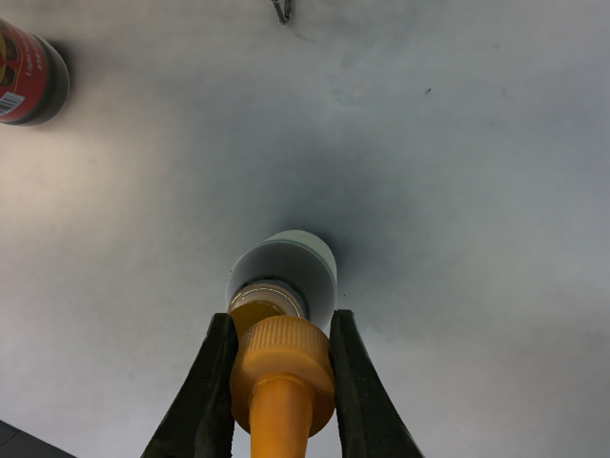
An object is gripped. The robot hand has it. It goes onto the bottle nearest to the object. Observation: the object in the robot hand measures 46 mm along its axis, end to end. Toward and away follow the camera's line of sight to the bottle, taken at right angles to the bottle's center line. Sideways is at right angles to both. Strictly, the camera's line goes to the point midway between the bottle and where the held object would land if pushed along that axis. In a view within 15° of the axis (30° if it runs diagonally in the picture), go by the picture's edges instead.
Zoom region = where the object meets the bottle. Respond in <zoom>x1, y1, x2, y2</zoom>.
<zoom>200, 230, 420, 450</zoom>
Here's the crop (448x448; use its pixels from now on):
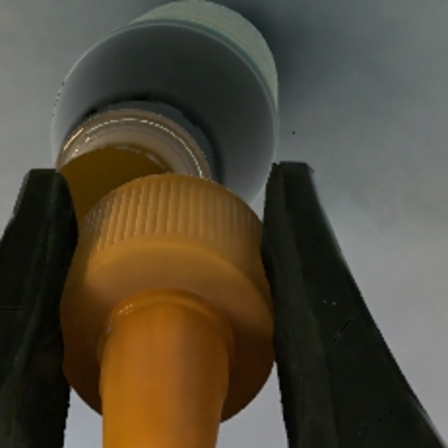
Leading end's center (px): [172, 264]
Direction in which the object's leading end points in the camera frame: [0.00, -0.25, 0.97]
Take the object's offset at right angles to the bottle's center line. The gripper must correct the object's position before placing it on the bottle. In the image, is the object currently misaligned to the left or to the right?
To the right
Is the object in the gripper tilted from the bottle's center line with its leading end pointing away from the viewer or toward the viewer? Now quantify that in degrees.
Toward, 8.3 deg
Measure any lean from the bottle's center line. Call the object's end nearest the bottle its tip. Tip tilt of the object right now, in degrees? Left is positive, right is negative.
+8.3°
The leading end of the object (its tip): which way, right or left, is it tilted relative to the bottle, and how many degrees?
Left, 8.3°
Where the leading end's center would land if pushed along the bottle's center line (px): [182, 233]
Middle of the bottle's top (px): [113, 221]
